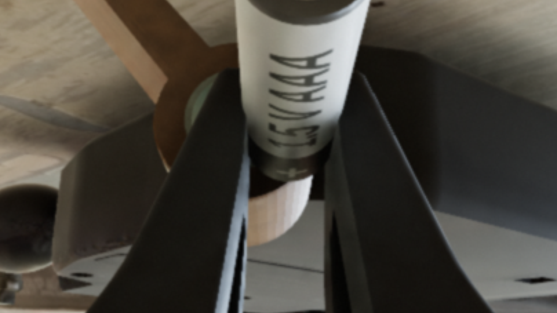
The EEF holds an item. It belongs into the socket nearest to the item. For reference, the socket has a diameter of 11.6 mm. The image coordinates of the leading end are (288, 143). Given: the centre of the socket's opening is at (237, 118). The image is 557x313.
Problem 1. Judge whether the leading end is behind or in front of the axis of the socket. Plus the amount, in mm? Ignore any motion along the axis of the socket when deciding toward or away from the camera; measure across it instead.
5.4 mm in front
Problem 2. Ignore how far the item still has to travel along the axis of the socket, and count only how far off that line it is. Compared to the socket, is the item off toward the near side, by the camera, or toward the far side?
Toward the near side, 5.4 mm.
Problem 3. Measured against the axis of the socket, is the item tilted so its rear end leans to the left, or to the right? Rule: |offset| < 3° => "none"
none
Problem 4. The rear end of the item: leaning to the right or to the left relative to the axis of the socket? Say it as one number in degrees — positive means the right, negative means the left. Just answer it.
0
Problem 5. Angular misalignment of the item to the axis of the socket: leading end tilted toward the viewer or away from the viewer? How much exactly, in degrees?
1° toward
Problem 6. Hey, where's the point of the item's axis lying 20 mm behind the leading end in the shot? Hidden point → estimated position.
(294, 80)
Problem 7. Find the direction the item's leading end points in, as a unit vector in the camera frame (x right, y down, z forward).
[-0.03, 0.38, 0.92]
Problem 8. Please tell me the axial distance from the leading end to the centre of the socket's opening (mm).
6.3
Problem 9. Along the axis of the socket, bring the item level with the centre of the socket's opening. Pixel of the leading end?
(287, 158)
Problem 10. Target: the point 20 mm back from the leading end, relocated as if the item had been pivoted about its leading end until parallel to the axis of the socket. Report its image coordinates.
(293, 82)
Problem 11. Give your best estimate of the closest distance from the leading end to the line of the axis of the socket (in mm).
8.2
